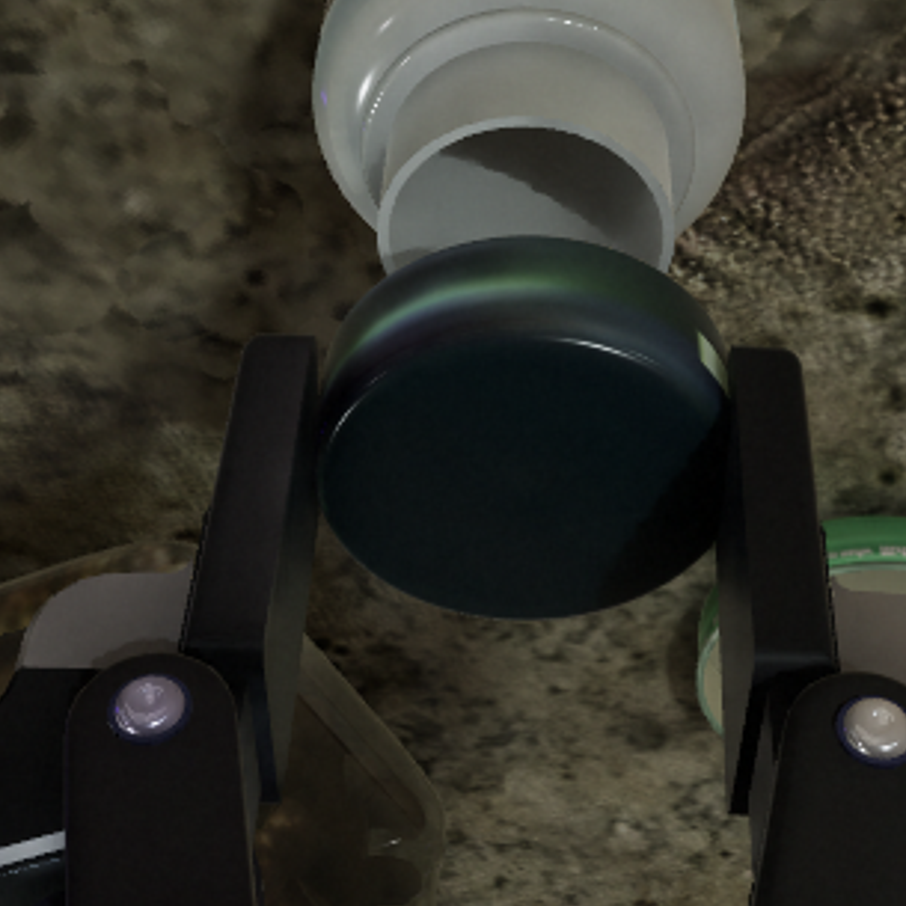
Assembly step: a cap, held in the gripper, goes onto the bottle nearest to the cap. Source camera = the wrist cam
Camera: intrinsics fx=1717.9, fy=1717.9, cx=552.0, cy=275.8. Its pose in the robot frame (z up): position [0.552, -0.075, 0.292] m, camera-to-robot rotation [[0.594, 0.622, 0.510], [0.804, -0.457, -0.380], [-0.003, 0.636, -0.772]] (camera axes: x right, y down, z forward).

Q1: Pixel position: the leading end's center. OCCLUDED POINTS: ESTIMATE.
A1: (527, 390)

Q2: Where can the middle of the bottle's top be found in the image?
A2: (525, 240)

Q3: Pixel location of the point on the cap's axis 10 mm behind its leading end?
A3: (528, 464)

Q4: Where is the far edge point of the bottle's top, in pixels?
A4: (523, 351)

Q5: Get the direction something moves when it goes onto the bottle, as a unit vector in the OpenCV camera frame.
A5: [0.00, -0.64, 0.77]

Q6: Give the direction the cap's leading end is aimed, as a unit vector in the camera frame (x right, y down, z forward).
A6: [-0.01, -0.64, 0.76]

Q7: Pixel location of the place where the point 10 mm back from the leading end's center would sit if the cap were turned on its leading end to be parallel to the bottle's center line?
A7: (526, 463)

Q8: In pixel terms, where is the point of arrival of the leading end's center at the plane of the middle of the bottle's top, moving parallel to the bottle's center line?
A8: (530, 266)

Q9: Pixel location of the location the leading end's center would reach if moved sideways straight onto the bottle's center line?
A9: (522, 363)

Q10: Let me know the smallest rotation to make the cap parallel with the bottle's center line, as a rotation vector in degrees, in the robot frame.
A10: [0, -1, 0]

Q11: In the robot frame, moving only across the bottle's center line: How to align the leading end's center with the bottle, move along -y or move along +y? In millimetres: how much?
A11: +y, 1.8 mm

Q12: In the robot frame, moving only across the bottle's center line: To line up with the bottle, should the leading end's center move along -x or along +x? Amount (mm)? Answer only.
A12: -x, 3.2 mm

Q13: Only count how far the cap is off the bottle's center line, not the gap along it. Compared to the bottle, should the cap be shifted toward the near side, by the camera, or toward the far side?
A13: Toward the near side, 3.6 mm.

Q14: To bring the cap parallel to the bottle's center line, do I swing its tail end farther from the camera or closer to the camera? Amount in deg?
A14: Closer, 0.7°

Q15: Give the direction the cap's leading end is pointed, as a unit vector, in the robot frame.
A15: [-0.02, -0.01, -1.00]
